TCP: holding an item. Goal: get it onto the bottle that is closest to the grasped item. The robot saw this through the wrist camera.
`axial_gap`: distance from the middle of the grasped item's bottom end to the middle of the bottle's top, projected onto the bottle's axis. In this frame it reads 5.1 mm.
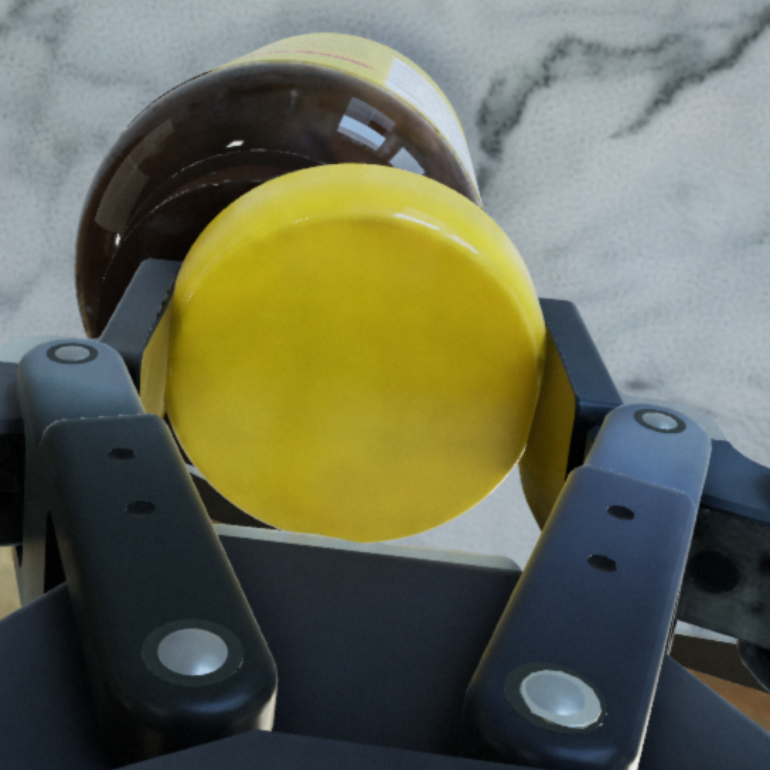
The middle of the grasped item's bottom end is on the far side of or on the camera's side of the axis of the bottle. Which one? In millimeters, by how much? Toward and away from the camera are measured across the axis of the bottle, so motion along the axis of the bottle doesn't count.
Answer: Camera's side, 7.0 mm

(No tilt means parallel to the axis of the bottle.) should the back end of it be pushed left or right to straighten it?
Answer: left

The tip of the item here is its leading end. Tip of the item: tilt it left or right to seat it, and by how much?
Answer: Right by 6.0°

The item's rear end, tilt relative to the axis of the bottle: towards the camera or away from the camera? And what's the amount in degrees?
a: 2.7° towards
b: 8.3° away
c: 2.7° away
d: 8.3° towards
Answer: b

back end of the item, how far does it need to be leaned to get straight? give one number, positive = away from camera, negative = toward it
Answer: -8.3°
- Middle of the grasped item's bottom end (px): (352, 338)
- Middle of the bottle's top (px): (246, 334)
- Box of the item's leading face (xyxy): [168, 163, 539, 494]
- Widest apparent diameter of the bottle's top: 312 px
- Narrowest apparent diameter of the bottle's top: 290 px
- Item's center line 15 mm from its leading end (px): (351, 389)
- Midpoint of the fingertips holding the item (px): (351, 332)
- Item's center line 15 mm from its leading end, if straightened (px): (345, 371)
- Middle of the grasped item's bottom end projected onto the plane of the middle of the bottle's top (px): (354, 328)
